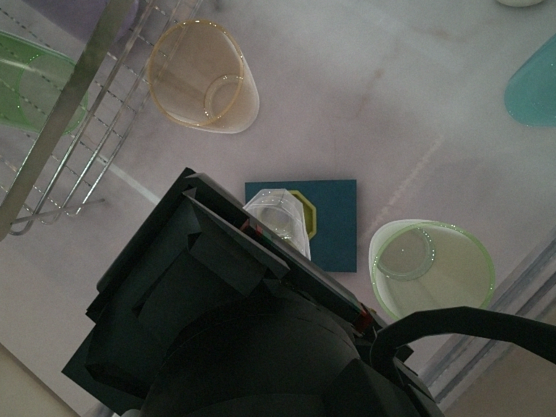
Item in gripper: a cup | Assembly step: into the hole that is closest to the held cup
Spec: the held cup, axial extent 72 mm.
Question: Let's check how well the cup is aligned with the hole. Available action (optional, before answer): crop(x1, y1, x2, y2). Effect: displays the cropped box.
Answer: crop(210, 150, 340, 280)
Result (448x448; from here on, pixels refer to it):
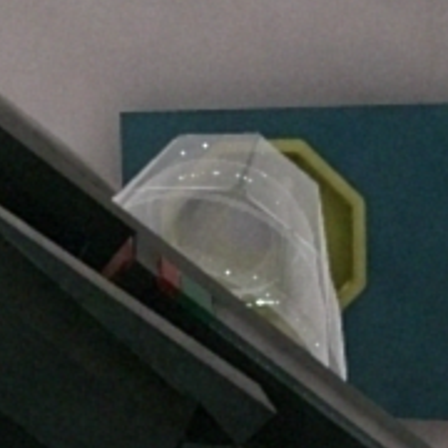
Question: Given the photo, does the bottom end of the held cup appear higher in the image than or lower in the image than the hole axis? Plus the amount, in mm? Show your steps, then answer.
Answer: Leading end at x=227, y=220, hole at x=261, y=243
Gap along the axis ≈ 26.1 mm
Pushed straight in, it lands at x=246, y=209
Its miss has a component of 33.5 px up in the image
Scale that way ≈ 3.76 px/mm
Offset = 33.5 / 3.76 = 8.9 mm
So: Higher, 8.9 mm
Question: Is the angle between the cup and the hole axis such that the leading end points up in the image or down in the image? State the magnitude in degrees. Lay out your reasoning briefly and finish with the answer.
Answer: Leading end at x=227, y=220
20 mm back along its center line: x=212, y=261
If it were straight, that would be at x=209, y=229
The difference has a component of 32.3 px down in the image
At about 4.55 px/mm, that's 32.3 / 4.55 = 7.1 mm
Its tail end leans asin(7.1 / 20) = 21° that way, so its leading end points up in the image
So: Up, 21°
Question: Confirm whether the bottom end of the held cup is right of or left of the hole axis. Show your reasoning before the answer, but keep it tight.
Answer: Leading end at x=227, y=220, hole at x=261, y=243
Gap along the axis ≈ 26.1 mm
Pushed straight in, it lands at x=246, y=209
Its miss has a component of 15.2 px left
Scale that way ≈ 3.73 px/mm
Offset = 15.2 / 3.73 = 4.1 mm
So: Left
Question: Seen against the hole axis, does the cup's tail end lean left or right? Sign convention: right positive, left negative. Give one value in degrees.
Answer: 1
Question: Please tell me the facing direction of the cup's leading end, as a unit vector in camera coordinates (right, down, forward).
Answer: [0.15, -0.43, 0.89]
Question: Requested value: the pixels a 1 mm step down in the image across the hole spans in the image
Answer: 3.8
